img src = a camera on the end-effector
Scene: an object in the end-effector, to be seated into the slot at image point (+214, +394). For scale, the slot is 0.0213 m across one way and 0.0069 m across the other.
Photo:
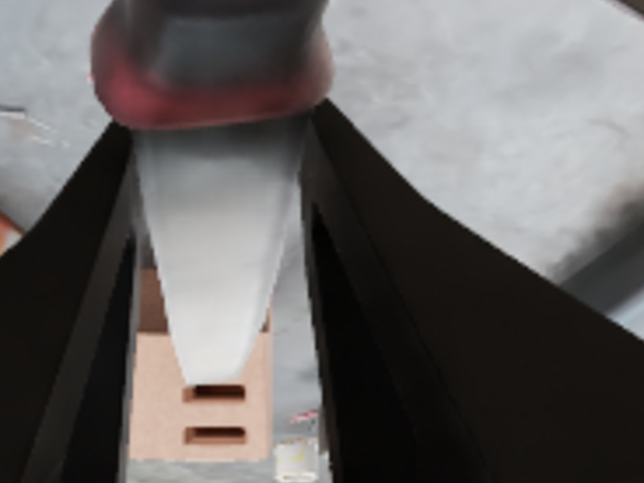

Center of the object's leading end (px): [211, 377]
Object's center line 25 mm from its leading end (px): [212, 363]
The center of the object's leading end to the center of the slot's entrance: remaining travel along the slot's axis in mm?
Can't tell exactly when looking along the axis: about 0 to 20 mm. A look from the side would settle it.
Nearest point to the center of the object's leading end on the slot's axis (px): [209, 398]
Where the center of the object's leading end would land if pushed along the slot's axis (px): [216, 375]
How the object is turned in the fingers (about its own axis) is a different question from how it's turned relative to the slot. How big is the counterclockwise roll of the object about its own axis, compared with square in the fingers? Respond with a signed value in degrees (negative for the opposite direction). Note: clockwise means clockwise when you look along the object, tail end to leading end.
8
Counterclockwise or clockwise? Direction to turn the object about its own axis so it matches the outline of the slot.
Clockwise
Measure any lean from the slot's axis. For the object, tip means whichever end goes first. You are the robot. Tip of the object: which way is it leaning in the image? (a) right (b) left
b
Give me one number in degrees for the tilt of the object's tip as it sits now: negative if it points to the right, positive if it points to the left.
+7°
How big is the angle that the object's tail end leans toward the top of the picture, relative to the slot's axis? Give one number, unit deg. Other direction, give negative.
13
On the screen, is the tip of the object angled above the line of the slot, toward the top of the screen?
No
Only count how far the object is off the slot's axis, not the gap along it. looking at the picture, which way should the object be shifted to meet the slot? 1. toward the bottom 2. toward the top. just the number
1
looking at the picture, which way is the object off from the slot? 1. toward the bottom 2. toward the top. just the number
2
